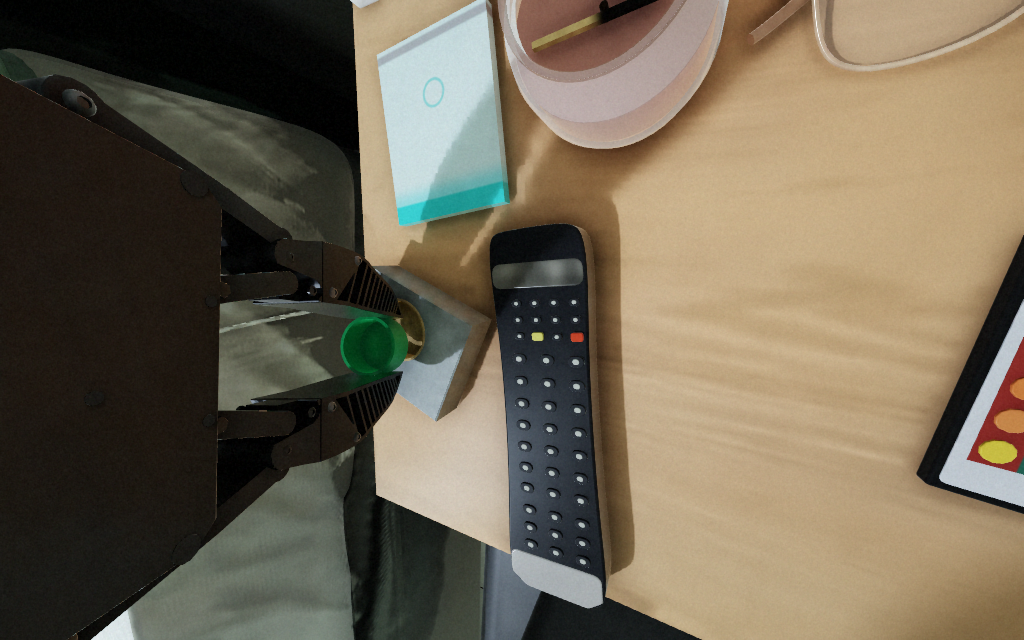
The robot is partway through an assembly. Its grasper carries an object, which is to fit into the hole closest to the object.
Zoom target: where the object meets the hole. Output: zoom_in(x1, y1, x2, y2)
zoom_in(330, 260, 480, 410)
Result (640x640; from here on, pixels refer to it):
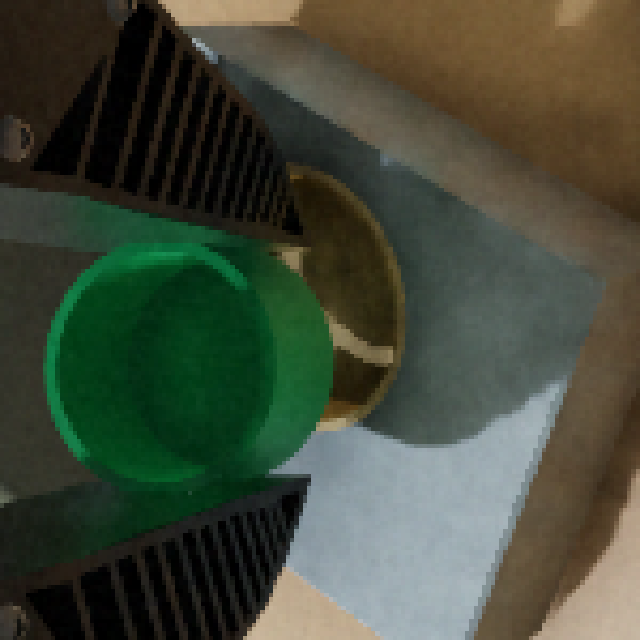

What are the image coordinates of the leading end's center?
(230, 362)

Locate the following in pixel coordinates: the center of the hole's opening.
(297, 299)

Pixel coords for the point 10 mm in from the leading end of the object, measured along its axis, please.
(183, 365)

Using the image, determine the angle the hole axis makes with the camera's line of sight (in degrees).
45

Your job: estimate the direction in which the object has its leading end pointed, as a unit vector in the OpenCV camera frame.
[0.19, 0.04, 0.98]

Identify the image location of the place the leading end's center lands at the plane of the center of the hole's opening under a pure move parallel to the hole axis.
(263, 353)

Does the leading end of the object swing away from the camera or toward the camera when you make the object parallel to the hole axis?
Toward

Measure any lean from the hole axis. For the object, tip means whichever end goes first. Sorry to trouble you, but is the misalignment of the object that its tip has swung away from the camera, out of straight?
Yes

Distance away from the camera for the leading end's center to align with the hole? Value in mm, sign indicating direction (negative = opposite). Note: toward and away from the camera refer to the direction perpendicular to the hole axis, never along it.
-8.5

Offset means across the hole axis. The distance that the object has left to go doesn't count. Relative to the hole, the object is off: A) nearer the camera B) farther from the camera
B

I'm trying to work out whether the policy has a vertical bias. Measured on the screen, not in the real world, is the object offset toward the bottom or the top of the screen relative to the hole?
Bottom

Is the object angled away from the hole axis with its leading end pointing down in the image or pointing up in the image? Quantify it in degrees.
8 degrees down
